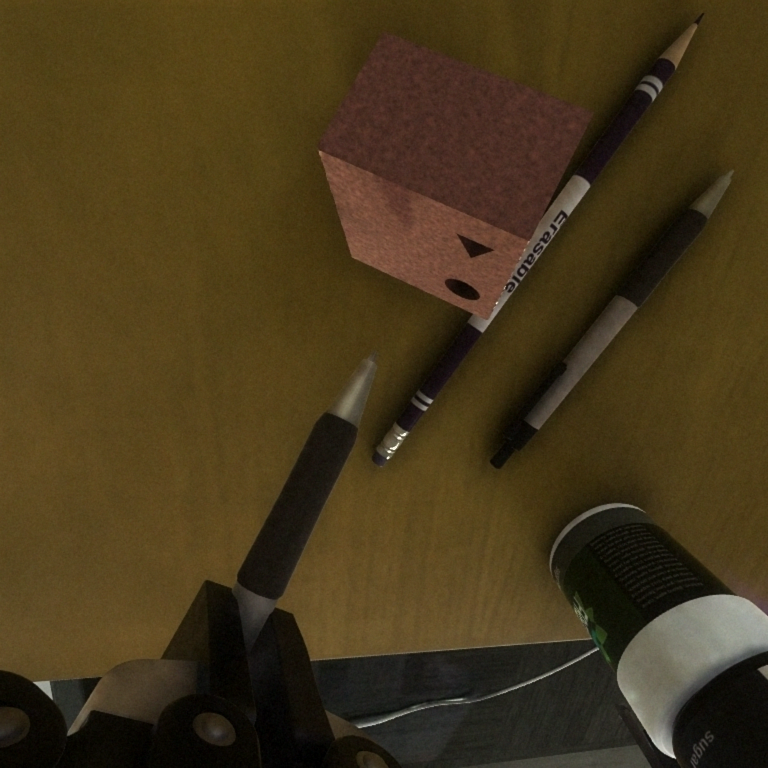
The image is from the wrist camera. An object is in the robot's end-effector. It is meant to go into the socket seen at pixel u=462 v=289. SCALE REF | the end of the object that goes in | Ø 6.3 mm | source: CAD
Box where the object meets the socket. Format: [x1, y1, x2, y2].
[250, 200, 580, 530]
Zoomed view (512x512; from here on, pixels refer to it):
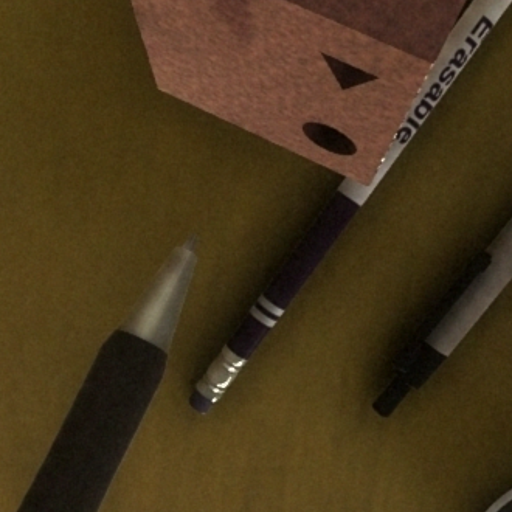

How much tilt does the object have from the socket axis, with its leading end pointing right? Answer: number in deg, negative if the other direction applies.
-2

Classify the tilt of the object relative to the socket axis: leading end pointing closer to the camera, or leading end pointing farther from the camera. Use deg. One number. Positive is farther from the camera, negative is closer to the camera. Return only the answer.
9
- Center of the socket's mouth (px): [329, 139]
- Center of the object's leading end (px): [194, 234]
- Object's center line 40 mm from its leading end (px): [74, 482]
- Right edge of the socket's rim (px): [355, 153]
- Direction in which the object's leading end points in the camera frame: [0.41, -0.87, 0.27]

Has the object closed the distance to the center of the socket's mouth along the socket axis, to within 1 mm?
No
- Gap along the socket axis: 23.4 mm
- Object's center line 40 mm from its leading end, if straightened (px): [68, 472]
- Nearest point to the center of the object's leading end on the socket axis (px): [261, 269]
